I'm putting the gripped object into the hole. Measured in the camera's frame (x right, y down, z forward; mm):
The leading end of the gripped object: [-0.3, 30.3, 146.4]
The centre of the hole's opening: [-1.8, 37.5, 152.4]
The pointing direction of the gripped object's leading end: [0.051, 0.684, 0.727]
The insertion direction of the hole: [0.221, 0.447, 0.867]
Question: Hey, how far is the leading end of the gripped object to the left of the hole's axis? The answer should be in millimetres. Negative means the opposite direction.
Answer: -3.5

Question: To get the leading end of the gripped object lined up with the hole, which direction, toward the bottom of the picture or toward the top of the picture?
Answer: Down

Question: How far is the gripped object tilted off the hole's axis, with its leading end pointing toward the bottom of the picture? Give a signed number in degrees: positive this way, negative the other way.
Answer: +16

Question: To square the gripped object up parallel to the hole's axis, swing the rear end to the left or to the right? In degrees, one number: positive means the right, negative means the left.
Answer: -9
